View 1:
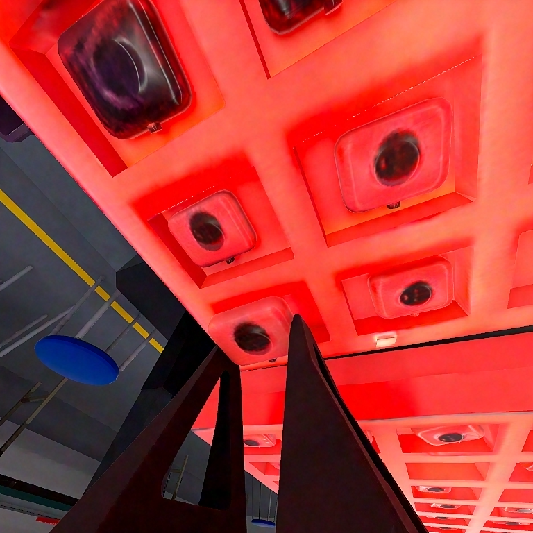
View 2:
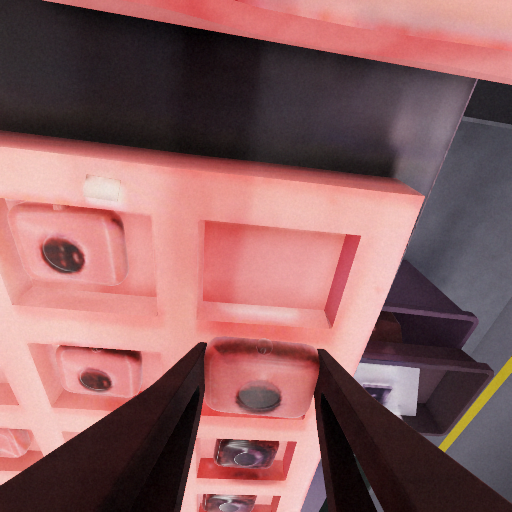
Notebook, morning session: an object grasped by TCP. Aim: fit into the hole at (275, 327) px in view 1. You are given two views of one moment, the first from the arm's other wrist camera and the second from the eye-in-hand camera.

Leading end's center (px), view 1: [257, 327]
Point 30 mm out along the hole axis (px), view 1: [272, 370]
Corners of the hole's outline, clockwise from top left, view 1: [218, 313], [309, 288], [332, 340], [251, 355]
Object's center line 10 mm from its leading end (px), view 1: [255, 343]
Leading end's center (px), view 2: [260, 369]
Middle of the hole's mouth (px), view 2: [272, 280]
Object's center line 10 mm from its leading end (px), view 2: [259, 393]
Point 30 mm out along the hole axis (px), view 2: [279, 332]
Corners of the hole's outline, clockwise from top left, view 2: [197, 218], [361, 234], [331, 329], [196, 320]
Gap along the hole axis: 22.6 mm
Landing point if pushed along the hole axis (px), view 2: [258, 328]
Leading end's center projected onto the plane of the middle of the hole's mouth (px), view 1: [262, 297]
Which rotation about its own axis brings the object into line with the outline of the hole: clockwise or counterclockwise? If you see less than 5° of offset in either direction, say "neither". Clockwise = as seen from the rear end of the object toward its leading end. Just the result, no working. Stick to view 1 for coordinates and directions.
neither
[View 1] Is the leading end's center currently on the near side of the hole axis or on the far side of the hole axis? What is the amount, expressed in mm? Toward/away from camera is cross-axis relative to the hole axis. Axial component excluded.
Near side, 24.5 mm
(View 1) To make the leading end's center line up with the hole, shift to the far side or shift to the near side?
Far side
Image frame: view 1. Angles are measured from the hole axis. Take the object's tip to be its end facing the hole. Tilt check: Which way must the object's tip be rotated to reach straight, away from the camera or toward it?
The tip must be rotated 3° toward the camera.
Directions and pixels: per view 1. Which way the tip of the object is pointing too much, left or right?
It points too much to the left.
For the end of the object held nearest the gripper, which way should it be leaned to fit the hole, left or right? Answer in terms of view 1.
left
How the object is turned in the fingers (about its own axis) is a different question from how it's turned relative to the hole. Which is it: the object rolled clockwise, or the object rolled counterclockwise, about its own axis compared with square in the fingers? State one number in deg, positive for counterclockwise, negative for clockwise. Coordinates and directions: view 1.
-3
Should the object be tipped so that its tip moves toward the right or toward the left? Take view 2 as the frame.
Its tip should move toward the left.
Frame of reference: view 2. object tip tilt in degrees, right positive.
3
